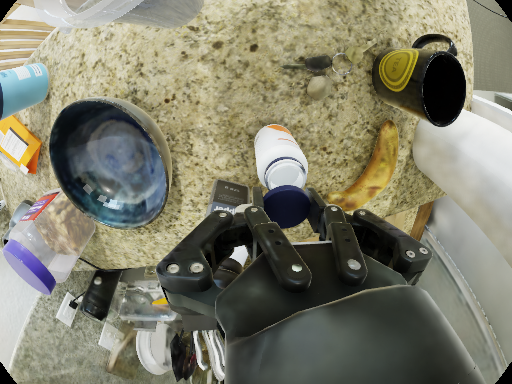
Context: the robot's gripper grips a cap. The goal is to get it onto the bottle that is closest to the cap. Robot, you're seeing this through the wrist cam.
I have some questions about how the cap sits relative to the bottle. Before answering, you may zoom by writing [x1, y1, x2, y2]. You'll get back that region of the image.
[240, 150, 340, 250]
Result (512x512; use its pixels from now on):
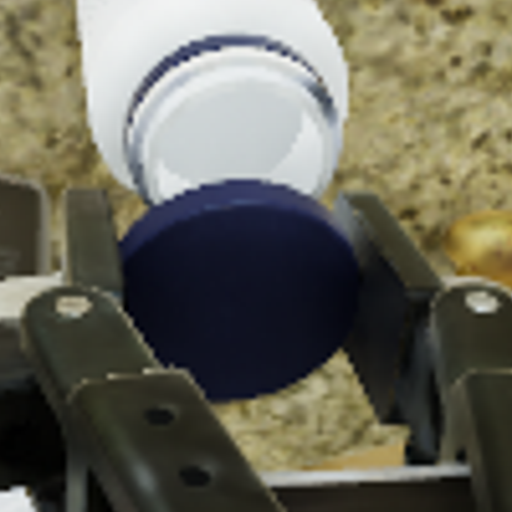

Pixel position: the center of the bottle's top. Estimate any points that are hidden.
[240, 164]

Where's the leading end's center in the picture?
[229, 285]

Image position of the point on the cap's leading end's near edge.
[199, 183]

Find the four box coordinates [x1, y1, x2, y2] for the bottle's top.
[144, 78, 333, 243]

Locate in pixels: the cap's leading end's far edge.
[256, 372]

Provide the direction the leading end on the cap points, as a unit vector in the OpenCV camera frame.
[-0.04, -0.57, 0.82]

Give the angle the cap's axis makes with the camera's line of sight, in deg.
40°

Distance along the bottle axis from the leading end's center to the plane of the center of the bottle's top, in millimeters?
28.4 mm

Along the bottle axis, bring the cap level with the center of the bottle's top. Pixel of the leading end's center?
[204, 185]

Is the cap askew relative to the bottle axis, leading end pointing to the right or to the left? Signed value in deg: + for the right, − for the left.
1

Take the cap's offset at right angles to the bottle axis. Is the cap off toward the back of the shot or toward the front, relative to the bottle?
Toward the back

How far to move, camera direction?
1.9 mm toward the camera.
